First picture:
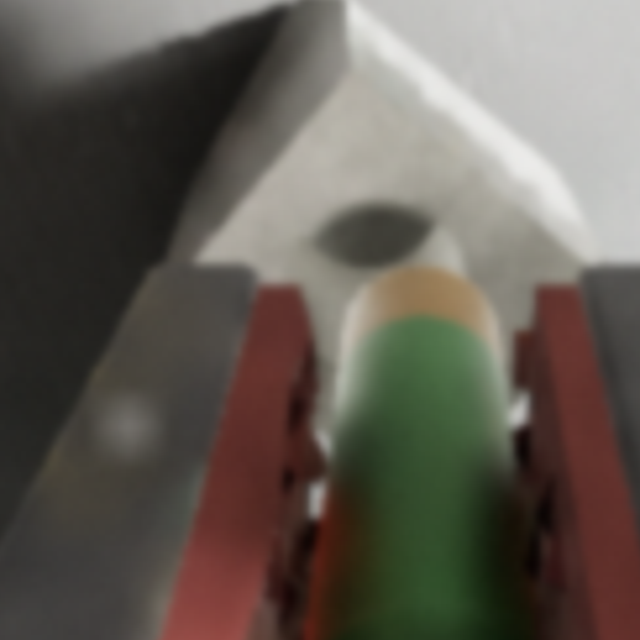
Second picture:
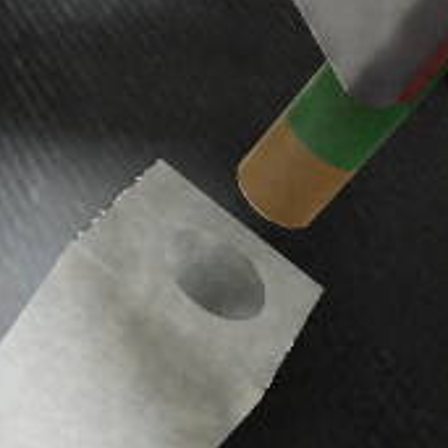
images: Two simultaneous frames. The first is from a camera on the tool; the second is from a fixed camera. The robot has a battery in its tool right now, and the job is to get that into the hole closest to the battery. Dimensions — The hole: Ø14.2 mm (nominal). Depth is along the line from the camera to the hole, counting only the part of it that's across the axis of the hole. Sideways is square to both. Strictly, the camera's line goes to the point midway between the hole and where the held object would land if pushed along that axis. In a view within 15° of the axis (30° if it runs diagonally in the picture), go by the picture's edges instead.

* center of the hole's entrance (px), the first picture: (375, 289)
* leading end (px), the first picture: (420, 329)
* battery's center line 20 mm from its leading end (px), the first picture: (422, 459)
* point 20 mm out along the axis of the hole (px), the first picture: (385, 390)
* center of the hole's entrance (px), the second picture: (216, 273)
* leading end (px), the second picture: (266, 202)
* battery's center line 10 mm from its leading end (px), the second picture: (318, 143)
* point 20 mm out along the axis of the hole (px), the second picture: (305, 162)
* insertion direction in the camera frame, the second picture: [-0.51, 0.72, 0.46]
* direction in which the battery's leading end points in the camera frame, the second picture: [-0.56, 0.71, 0.43]
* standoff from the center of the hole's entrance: 15 mm
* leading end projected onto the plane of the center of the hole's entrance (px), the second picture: (202, 283)
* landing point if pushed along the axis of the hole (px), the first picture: (409, 262)

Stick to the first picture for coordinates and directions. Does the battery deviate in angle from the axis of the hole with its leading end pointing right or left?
right

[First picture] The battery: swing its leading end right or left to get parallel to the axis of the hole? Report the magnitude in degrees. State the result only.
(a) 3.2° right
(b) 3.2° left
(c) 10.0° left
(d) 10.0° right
b

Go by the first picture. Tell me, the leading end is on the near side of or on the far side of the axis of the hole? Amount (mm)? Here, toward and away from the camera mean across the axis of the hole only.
2 mm to the near side

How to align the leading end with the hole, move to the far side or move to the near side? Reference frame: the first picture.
far side

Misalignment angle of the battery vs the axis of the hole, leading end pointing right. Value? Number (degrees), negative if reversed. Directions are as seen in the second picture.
-2.3

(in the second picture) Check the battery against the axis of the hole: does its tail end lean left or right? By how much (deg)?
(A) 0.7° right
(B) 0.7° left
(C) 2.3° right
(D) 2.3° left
C

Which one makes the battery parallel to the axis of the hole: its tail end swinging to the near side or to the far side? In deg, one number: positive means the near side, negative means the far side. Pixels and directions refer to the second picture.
+2.2
